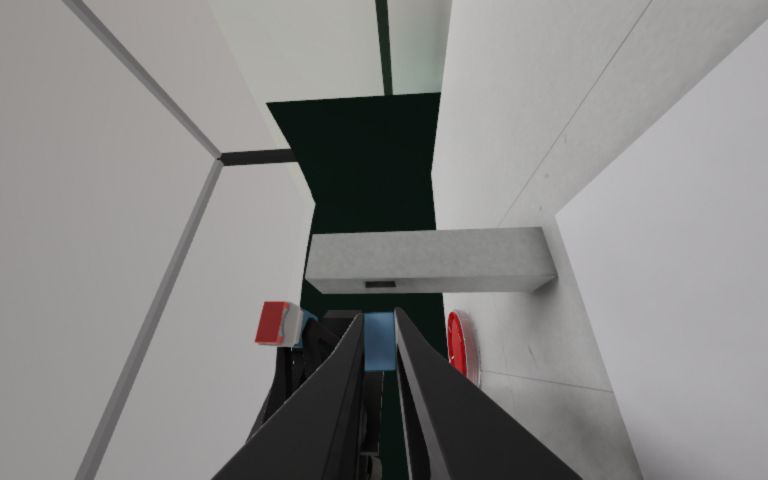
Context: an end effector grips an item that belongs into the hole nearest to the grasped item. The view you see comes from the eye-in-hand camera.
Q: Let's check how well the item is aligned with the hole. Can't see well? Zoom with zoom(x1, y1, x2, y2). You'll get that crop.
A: zoom(320, 260, 440, 380)
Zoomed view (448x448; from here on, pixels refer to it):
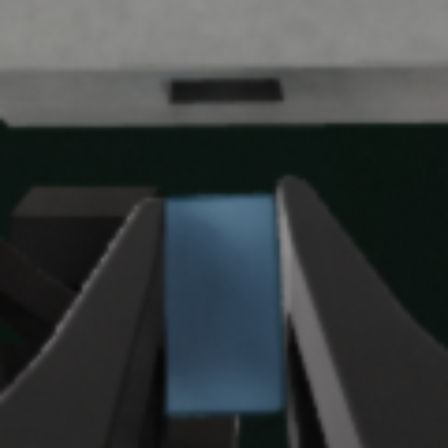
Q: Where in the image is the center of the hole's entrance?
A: [222, 91]
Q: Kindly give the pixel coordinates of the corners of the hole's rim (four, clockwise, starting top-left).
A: [157, 80], [280, 78], [284, 102], [169, 103]
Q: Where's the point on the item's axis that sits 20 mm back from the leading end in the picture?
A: [225, 375]
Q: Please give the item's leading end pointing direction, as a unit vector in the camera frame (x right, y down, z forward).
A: [-0.03, -0.93, 0.37]
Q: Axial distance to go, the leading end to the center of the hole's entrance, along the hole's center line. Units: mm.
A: 13 mm
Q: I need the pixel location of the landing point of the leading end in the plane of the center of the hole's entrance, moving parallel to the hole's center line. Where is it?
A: [223, 90]
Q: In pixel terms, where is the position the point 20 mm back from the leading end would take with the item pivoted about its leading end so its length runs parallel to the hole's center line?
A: [215, 376]
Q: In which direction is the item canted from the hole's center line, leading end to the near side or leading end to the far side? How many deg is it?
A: Near side, 7 degrees
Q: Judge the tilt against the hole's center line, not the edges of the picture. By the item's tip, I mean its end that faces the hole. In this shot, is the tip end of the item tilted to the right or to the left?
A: It's tilted to the left.
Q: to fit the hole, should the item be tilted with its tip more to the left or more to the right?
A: right
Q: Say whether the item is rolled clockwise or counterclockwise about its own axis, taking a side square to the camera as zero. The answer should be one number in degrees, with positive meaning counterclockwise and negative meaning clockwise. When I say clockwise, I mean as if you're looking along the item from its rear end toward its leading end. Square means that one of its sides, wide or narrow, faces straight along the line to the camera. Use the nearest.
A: 6
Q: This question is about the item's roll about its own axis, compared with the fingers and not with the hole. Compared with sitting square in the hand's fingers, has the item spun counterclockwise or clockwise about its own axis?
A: Counterclockwise
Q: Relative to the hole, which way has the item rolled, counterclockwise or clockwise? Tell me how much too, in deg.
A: 0 degrees
